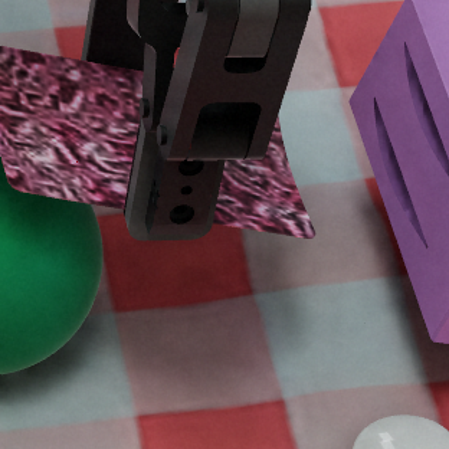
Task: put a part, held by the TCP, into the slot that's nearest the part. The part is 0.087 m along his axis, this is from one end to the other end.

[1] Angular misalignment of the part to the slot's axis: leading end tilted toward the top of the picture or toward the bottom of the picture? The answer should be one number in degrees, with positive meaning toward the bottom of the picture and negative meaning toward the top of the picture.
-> 1

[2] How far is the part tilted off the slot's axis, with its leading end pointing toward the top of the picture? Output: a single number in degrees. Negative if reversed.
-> -1

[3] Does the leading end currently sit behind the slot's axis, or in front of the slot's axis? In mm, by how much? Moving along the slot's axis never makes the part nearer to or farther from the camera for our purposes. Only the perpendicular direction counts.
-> 3 mm behind

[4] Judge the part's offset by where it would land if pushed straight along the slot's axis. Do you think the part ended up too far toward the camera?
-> No

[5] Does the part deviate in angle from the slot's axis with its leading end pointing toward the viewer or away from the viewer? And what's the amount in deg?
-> 1° toward

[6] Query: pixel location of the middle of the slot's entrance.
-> [396, 178]

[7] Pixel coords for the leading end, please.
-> [294, 170]

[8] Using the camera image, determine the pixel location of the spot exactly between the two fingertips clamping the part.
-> [144, 144]

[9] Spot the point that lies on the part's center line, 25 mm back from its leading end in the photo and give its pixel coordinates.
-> [210, 155]

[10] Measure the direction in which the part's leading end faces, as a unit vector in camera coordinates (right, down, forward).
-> [0.87, 0.14, 0.47]

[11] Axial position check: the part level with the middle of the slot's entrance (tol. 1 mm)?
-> No

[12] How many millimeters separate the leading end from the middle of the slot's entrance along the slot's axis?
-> 29 mm

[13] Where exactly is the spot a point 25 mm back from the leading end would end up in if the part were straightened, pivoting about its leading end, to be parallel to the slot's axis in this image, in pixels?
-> [210, 158]

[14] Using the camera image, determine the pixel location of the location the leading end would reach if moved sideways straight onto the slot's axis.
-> [300, 164]

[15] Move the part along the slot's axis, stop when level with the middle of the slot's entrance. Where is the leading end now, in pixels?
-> [389, 184]
